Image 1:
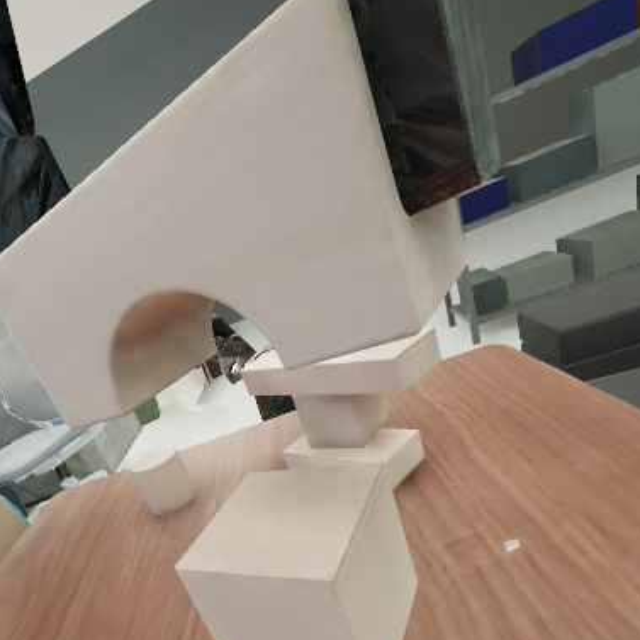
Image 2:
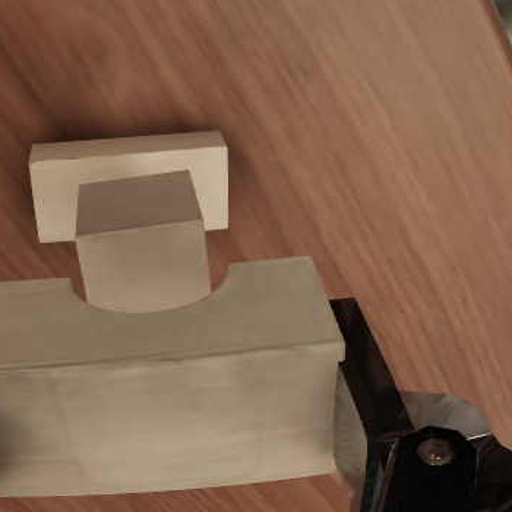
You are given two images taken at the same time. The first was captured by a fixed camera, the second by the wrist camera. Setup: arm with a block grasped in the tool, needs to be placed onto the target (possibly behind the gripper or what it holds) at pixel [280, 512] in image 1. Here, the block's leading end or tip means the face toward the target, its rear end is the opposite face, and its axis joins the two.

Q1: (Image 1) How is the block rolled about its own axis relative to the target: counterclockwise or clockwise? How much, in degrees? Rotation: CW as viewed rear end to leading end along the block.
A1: clockwise, 2 degrees
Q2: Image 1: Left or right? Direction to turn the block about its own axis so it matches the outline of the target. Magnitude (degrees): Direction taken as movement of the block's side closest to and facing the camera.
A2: right, 2 degrees
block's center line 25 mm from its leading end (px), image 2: (156, 417)
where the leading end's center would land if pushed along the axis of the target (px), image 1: (294, 495)
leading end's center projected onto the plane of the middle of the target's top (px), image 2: (147, 266)
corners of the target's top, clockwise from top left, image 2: (72, 236), (205, 218), (216, 328), (94, 345)
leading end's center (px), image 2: (155, 333)
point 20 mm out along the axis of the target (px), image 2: (153, 336)
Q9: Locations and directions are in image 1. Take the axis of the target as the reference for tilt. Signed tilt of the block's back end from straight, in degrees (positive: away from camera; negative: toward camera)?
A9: +3°
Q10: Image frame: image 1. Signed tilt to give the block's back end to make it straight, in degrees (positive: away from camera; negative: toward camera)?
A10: -3°
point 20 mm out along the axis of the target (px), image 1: (238, 410)
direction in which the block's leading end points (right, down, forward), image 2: [0.00, -0.33, 0.94]
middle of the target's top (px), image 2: (147, 285)
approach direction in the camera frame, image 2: [-0.06, -0.35, 0.94]
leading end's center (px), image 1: (242, 360)
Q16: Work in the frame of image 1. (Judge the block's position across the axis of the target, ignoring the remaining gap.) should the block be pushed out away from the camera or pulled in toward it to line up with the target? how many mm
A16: pulled in toward the camera, 3.9 mm
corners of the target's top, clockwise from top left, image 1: (247, 470), (386, 459), (333, 580), (170, 567)
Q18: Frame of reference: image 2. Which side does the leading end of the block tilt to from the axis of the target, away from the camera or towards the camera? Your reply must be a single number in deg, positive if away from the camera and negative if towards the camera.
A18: 1
